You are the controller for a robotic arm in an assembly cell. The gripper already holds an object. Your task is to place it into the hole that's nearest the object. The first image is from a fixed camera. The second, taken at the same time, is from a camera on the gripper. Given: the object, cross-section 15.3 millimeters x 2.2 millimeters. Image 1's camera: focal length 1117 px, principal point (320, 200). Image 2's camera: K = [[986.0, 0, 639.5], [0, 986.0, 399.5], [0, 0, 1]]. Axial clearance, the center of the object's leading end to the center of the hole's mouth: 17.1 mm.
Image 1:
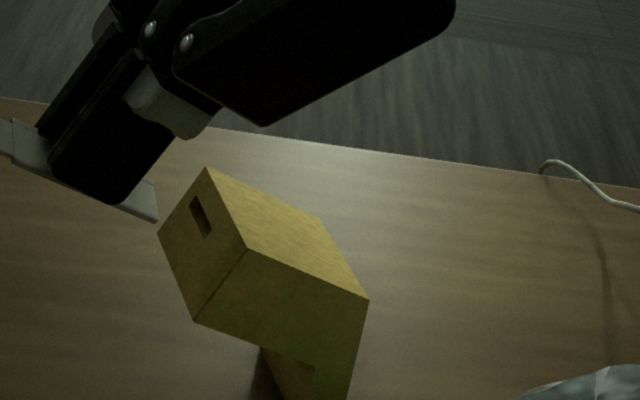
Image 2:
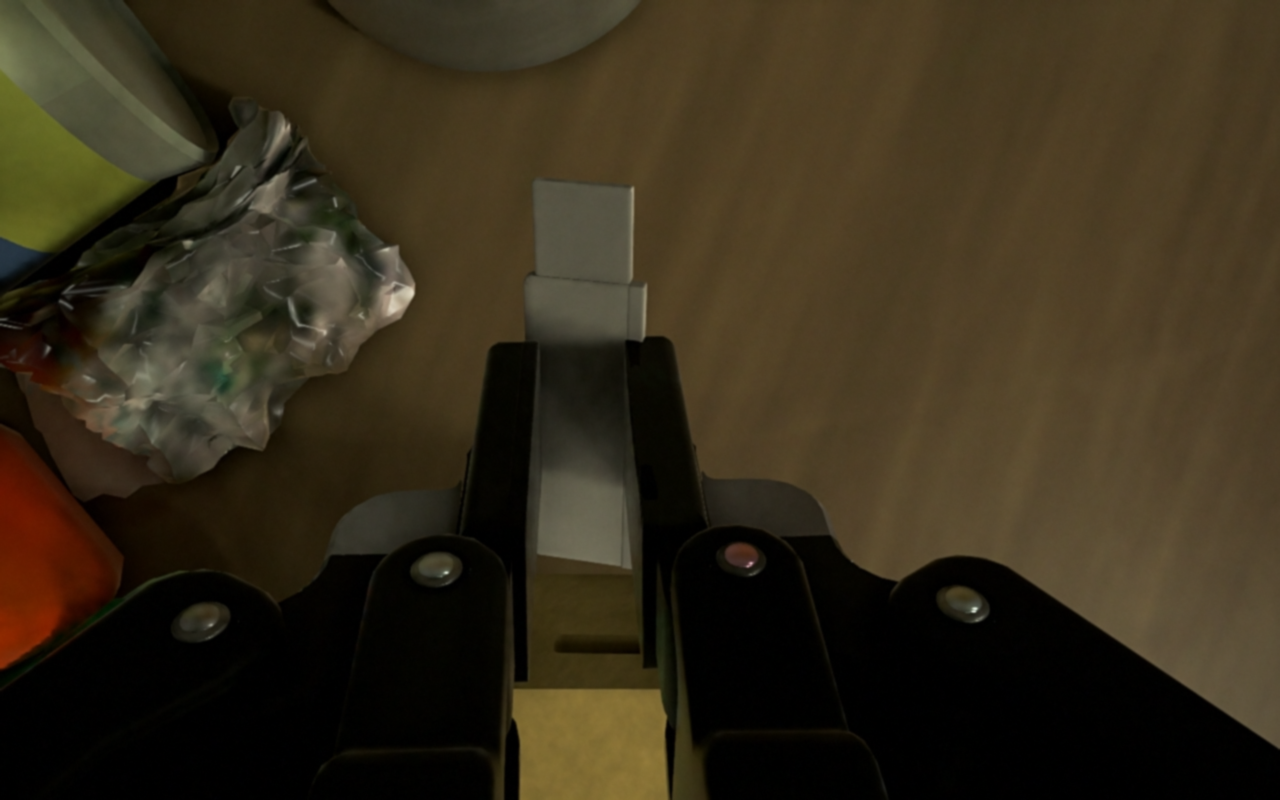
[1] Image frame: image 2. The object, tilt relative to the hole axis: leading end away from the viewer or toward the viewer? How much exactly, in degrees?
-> away, 1°
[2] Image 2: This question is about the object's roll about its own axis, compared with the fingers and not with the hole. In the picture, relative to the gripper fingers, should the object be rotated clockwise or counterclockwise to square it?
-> It should be rotated counterclockwise.
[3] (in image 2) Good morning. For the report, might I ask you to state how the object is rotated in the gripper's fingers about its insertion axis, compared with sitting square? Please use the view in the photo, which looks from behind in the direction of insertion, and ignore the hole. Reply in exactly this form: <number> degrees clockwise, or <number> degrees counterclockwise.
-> 15 degrees clockwise
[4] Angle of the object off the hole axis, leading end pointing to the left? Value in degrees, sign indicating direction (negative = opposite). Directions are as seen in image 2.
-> -1
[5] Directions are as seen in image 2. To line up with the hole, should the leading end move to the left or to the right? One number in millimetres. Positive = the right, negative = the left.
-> 4.3
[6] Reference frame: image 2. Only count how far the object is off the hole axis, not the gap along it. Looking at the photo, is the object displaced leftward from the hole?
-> Yes
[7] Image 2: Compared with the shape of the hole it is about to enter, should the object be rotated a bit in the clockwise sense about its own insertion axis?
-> No
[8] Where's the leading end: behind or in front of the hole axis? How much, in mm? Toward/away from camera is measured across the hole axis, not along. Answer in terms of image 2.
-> in front, 0.5 mm
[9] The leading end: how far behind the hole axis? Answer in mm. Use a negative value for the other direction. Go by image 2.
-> -0.5
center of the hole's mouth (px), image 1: (200, 216)
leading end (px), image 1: (154, 202)
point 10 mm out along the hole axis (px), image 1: (171, 204)
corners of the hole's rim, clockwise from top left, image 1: (196, 194), (212, 228), (204, 240), (188, 205)
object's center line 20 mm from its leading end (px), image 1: (92, 175)
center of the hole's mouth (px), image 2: (610, 644)
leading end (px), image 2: (584, 557)
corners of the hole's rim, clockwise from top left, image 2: (554, 634), (666, 634), (667, 654), (553, 653)
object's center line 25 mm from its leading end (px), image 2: (584, 409)
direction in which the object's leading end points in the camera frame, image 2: [-0.03, 0.86, 0.51]
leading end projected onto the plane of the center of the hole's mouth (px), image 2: (582, 645)
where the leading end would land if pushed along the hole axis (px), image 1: (205, 224)
